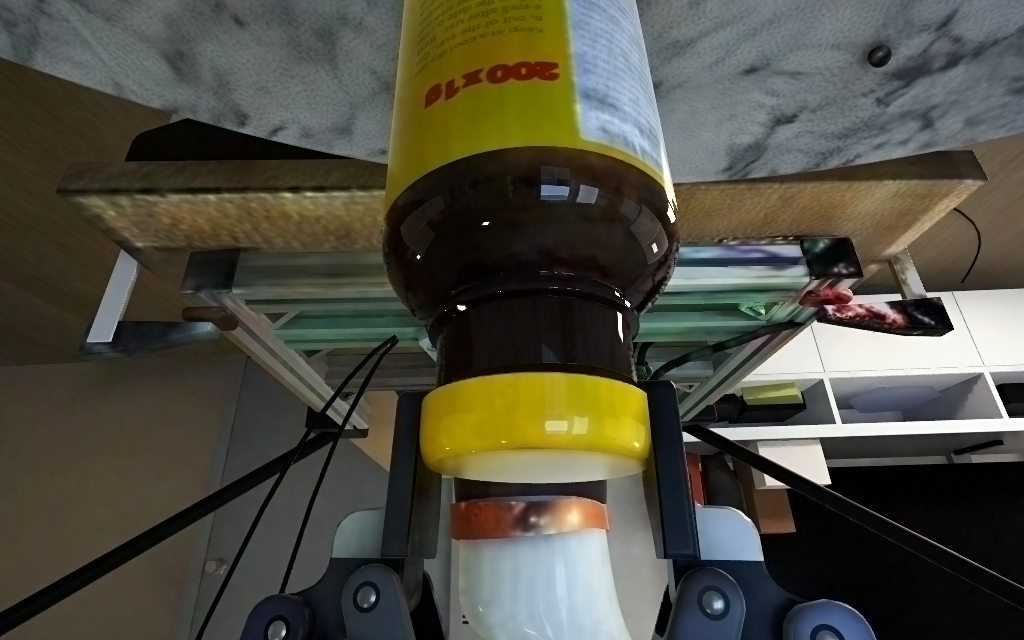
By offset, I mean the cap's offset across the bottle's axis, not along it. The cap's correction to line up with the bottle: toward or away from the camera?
Toward

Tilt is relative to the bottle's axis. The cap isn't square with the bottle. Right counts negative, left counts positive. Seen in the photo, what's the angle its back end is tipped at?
2°
